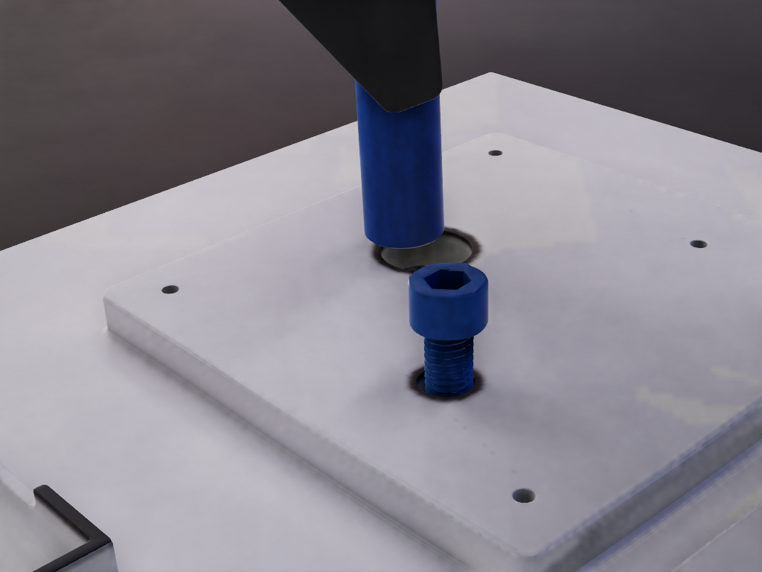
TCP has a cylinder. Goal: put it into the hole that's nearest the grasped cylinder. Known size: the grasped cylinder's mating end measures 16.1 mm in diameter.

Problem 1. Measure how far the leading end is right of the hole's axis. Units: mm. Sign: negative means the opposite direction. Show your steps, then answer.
Leading end at (404, 232), hole at (426, 249)
Gap along the axis ≈ 3.3 mm
Pushed straight in, it lands at (405, 247)
Its miss has a component of 21.0 px left
Scale that way ≈ 5.03 px/mm
Offset = 21.0 / 5.03 = 4.2 mm
So: -4.2

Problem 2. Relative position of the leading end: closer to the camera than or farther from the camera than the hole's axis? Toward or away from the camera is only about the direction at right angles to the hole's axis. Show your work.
Leading end at (404, 232), hole at (426, 249)
Gap along the axis ≈ 3.3 mm
Pushed straight in, it lands at (405, 247)
Its miss has a component of 2.6 px farther from the camera
Scale that way ≈ 2.26 px/mm
Offset = 2.6 / 2.26 = 1.2 mm
So: Farther

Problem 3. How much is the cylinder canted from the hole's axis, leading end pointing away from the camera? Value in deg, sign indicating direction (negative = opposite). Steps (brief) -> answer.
Leading end at (404, 232)
20 mm back along its center line: (400, 138)
If it were straight, that would be at (400, 138)
The difference has a component of 0.1 px farther from the camera
At about 1.96 px/mm, that's 0.1 / 1.96 = 0.1 mm
Its top leans asin(0.1 / 20) = 0° that way
So: 0
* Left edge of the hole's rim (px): (380, 251)
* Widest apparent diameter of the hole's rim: 91 px
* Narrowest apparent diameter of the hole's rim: 41 px
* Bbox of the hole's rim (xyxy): [381, 229, 471, 270]
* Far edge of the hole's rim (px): (425, 229)
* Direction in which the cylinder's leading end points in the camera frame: [0.05, 0.88, 0.47]
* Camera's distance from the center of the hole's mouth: 26.3 cm
